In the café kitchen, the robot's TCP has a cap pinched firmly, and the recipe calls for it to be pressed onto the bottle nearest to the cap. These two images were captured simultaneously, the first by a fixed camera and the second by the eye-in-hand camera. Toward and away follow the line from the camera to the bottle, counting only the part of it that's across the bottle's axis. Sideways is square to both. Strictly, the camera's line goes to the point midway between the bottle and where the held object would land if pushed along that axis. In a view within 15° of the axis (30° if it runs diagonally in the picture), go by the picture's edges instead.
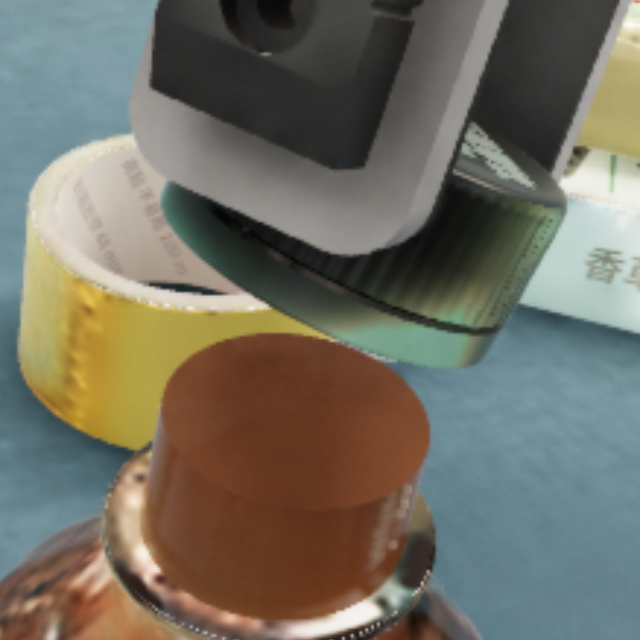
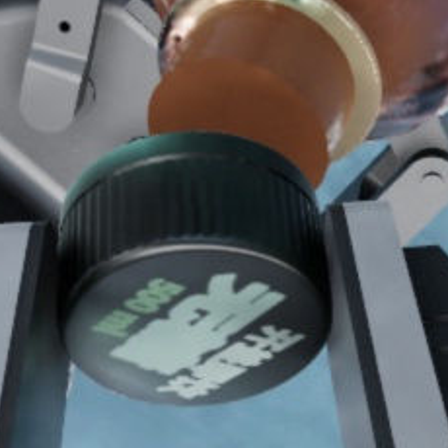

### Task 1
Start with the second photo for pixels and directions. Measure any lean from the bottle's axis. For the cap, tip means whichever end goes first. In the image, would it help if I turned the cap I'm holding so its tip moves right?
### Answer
Yes
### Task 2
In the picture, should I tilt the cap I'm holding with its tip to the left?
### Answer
No
